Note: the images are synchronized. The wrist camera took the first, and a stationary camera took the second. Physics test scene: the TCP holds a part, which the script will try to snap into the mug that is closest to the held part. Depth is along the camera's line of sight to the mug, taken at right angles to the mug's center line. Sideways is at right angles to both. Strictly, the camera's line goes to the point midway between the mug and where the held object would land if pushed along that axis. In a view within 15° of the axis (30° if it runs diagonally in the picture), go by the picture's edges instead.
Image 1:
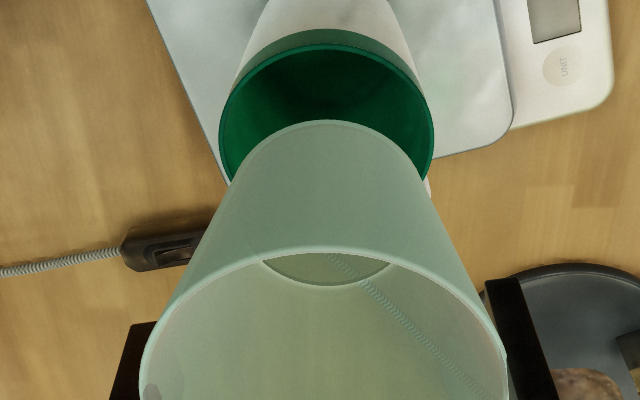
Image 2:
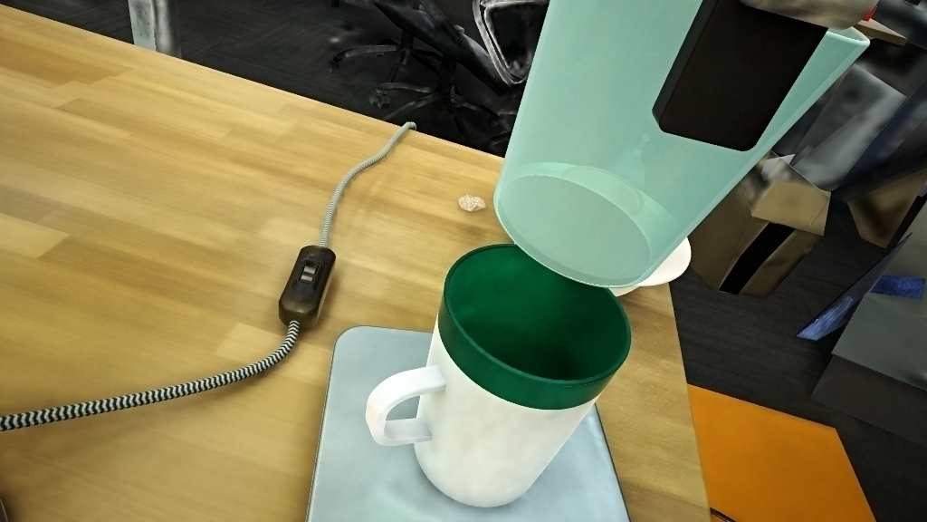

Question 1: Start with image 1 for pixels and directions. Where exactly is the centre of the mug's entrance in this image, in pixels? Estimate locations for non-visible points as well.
(326, 147)
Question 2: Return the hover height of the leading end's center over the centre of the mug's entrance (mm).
37 mm
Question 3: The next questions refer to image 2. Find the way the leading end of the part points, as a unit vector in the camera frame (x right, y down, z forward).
[-0.30, 0.73, 0.62]
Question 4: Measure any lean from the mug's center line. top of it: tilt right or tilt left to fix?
left
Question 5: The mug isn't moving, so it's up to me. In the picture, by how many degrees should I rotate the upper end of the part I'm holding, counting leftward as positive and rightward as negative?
5°
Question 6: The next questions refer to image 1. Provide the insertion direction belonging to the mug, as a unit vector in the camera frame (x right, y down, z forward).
[0.01, -0.55, 0.83]
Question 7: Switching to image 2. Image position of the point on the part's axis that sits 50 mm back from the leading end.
(649, 93)
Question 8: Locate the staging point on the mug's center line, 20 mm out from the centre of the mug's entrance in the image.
(556, 265)
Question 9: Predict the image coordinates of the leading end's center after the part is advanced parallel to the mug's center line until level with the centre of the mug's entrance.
(538, 305)
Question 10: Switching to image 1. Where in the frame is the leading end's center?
(327, 207)
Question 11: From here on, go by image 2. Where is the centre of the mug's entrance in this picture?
(538, 304)
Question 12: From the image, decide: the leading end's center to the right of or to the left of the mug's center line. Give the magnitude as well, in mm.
0 mm
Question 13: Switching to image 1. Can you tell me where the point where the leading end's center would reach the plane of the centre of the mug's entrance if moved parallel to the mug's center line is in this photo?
(328, 146)
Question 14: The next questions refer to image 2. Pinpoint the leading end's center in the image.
(573, 228)
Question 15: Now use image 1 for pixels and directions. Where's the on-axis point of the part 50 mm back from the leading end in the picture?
(325, 308)
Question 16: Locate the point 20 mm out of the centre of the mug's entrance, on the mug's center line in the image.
(325, 177)
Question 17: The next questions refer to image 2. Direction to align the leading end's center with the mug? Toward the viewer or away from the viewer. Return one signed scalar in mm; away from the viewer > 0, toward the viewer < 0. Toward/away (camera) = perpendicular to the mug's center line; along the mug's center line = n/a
1
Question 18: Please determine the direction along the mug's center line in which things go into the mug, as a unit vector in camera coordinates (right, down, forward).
[-0.23, 0.75, 0.62]
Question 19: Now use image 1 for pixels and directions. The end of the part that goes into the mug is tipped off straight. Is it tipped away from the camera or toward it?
away
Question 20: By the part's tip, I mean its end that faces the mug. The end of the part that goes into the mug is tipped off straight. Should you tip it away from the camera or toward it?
toward
